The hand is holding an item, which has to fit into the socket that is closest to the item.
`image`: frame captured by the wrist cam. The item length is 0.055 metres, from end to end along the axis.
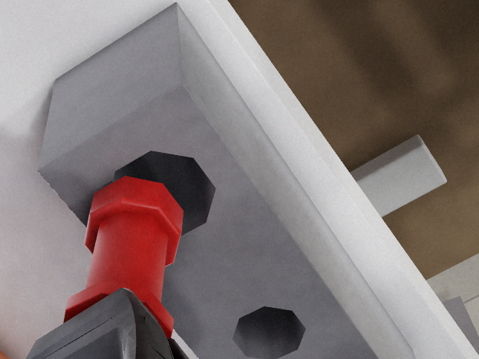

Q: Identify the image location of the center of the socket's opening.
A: x=161, y=197
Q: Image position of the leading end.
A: x=136, y=214
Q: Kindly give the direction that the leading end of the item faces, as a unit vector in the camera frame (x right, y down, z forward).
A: [0.11, -0.55, 0.83]
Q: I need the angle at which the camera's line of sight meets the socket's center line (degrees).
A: 33
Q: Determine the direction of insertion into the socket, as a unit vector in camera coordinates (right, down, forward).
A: [0.03, -0.57, 0.82]
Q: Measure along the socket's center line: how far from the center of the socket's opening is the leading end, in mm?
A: 1.3 mm
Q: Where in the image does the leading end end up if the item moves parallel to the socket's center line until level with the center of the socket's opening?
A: x=136, y=211
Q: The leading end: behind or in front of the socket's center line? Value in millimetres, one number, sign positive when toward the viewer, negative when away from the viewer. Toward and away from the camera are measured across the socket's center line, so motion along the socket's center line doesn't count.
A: -3.5
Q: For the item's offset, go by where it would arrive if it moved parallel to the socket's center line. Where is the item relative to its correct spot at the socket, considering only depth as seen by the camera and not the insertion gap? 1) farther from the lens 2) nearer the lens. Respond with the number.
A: 1
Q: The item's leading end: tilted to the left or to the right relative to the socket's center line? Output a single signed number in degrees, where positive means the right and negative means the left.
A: +5
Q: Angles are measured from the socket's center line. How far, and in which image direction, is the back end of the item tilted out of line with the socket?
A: 5° to the left
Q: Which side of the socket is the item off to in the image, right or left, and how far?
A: Left, 5.4 mm
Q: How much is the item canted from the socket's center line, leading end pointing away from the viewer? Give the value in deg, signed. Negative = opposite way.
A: +1
